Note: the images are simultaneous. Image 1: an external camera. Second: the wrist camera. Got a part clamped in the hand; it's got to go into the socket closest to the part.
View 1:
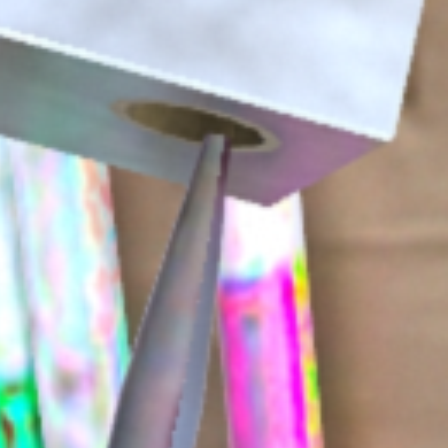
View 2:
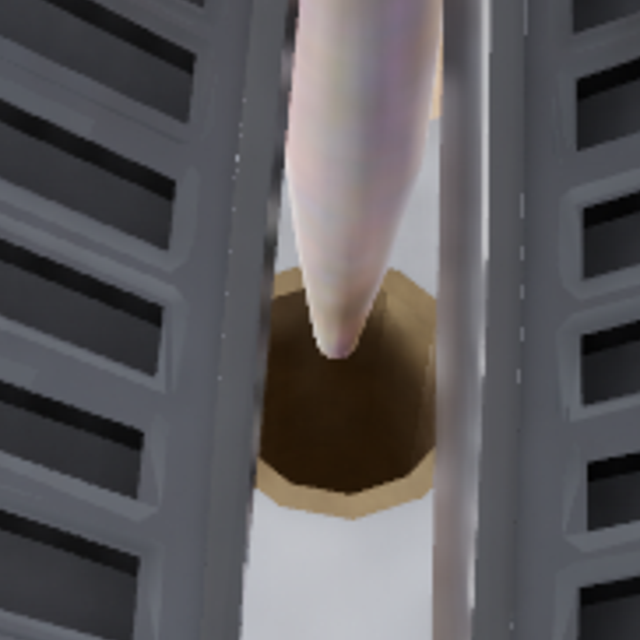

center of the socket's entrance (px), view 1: (194, 125)
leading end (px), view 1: (218, 137)
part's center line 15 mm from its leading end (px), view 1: (179, 313)
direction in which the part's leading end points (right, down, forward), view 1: [0.22, -0.95, 0.21]
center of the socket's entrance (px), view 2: (340, 385)
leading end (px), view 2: (336, 340)
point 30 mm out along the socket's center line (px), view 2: (375, 101)
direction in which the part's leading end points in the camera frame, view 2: [-0.03, 0.57, 0.82]
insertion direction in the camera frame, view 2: [-0.05, 0.58, 0.82]
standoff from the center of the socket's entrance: 0.3 mm
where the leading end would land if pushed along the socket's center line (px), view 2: (336, 342)
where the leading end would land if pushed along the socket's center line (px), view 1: (219, 134)
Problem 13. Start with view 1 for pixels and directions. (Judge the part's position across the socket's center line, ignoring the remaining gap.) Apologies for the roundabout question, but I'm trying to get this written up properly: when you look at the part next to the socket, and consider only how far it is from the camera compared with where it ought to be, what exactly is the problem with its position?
It's too far from the camera
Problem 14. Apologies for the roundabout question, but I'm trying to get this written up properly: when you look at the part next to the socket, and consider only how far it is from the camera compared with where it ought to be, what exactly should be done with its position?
Move it closer to the camera
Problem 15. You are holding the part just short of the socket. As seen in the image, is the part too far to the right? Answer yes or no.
Yes
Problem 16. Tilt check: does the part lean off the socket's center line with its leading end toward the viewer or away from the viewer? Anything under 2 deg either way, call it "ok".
ok
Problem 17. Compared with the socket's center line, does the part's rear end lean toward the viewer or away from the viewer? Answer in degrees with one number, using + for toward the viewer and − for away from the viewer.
1
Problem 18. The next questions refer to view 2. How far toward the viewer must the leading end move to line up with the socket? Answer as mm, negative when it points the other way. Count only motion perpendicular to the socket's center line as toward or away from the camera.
2.4
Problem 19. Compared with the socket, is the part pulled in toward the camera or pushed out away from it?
Pushed out
